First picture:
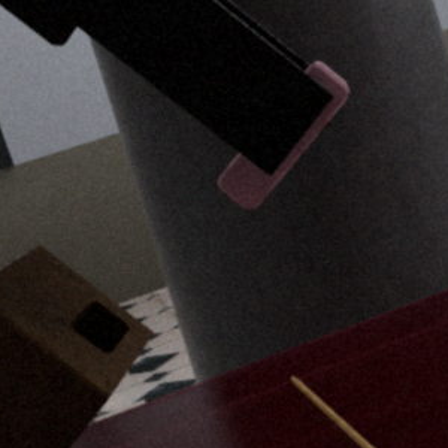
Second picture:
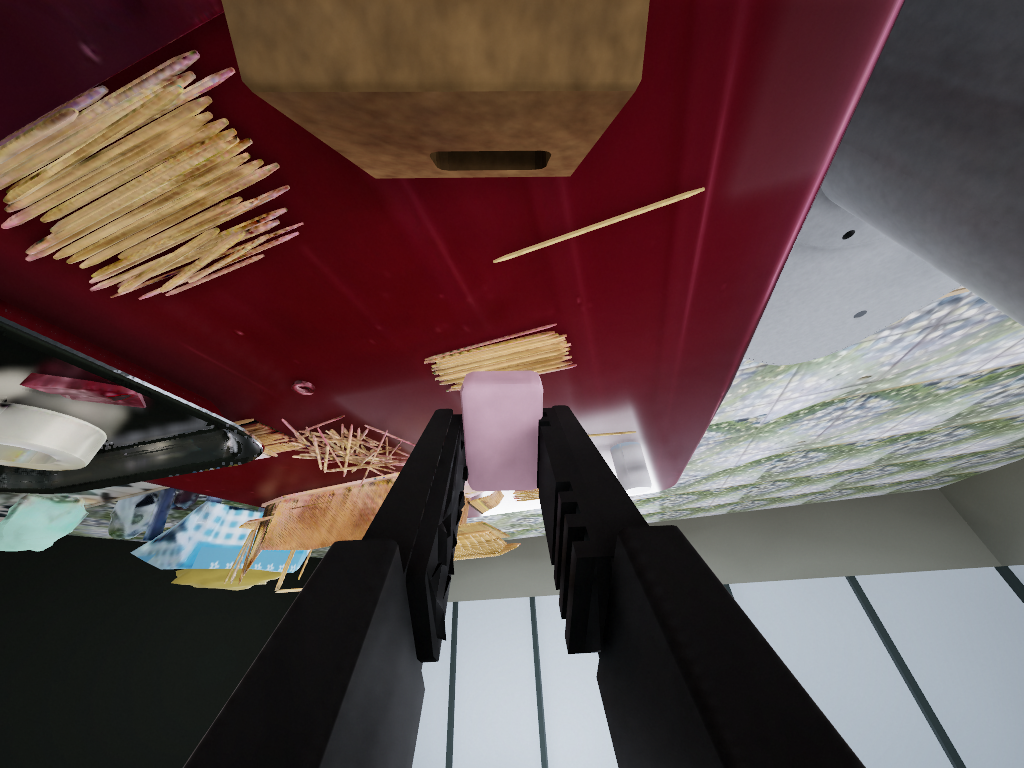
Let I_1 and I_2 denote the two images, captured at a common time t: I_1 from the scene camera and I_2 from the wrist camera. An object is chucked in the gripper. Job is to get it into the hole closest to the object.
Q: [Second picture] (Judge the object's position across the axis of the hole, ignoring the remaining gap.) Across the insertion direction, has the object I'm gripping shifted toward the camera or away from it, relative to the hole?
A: It has shifted away from the camera.
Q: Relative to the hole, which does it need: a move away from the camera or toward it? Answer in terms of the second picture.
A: toward
